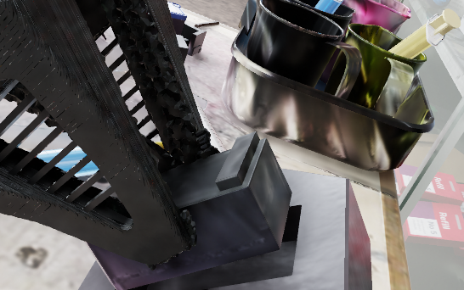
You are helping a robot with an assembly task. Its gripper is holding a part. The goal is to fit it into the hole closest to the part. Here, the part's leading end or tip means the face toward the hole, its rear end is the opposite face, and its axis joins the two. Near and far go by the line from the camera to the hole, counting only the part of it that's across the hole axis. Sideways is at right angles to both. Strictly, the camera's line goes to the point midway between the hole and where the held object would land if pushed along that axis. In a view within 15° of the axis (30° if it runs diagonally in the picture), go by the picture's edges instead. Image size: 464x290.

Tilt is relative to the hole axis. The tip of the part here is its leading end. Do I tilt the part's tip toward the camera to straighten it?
No.

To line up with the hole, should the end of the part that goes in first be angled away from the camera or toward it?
away

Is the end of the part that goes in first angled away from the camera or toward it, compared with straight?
toward
